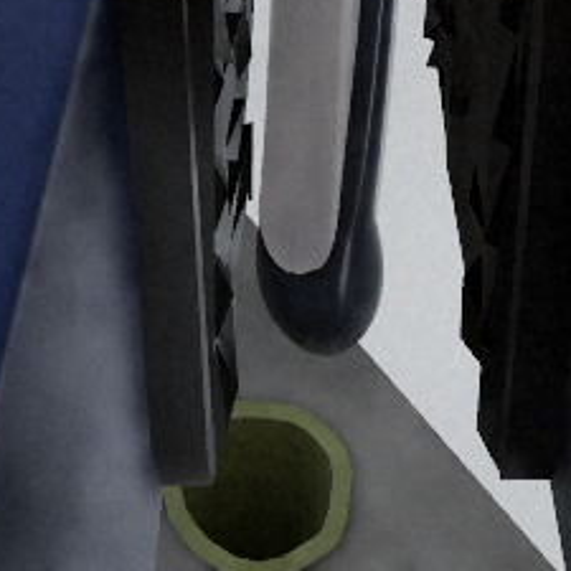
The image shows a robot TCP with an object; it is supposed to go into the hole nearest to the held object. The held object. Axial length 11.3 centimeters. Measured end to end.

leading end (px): [318, 317]
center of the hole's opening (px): [257, 483]
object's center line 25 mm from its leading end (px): [323, 74]
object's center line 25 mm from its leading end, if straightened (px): [321, 71]
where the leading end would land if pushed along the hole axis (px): [317, 399]
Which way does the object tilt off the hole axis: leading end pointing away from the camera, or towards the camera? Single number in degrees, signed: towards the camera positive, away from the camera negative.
-0.7
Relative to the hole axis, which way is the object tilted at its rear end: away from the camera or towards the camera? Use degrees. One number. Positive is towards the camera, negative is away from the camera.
0.7
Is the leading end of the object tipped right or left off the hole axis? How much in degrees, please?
left, 0.3 degrees
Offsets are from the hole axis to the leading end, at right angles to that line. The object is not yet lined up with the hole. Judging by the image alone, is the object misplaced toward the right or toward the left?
Toward the right
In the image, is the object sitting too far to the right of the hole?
Yes
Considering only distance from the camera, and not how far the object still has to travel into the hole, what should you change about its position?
Move it closer to the camera
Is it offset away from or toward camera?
Away
